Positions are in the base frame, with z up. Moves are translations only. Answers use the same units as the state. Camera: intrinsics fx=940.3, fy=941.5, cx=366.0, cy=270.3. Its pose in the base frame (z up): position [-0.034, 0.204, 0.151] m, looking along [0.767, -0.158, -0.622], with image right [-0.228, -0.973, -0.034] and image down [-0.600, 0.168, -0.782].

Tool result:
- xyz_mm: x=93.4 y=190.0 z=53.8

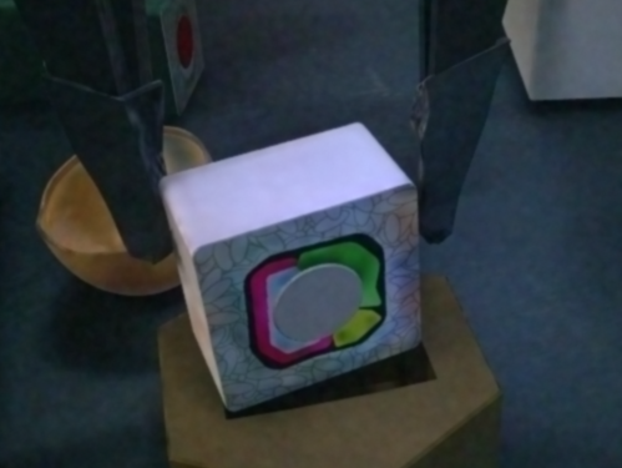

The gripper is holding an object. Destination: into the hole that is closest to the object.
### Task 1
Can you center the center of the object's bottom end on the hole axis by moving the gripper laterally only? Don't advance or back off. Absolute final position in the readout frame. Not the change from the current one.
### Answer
x=93.1 y=187.5 z=53.8
